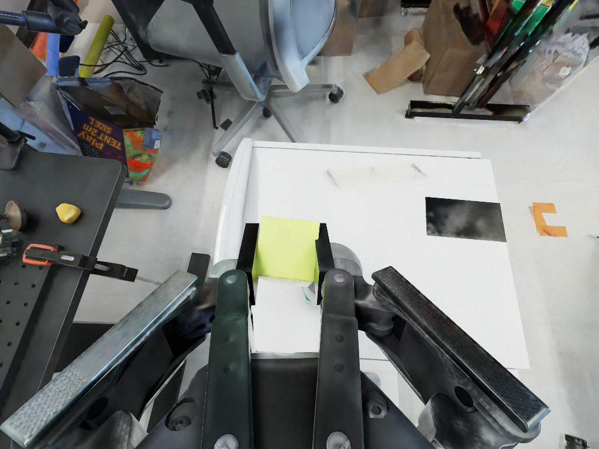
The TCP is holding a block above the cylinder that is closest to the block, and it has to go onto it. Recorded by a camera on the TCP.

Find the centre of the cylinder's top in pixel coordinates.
(332,272)
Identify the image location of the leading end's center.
(289,262)
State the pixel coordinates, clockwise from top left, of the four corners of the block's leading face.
(271,239), (312,244), (308,287), (265,282)
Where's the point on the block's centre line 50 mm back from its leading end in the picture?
(287,251)
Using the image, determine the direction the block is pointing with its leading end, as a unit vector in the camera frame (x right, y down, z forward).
[-0.01, 0.25, 0.97]
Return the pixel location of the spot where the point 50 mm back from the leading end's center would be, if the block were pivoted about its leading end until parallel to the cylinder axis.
(286,242)
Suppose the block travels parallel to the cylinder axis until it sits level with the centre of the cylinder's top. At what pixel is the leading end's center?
(290,267)
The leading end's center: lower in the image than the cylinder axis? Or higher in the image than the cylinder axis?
higher
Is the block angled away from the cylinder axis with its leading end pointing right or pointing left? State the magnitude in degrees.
left, 1 degree
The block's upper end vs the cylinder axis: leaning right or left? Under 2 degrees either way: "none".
none
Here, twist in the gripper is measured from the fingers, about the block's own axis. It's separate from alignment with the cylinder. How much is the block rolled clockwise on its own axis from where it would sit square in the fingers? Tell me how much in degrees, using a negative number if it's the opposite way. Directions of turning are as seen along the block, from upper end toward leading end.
7
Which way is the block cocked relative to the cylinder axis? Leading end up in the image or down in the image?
up
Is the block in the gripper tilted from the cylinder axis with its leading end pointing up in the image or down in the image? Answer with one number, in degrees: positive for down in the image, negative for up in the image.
-5
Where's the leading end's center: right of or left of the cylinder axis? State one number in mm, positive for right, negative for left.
-30.7
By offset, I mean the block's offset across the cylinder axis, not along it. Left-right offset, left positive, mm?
30.7 mm
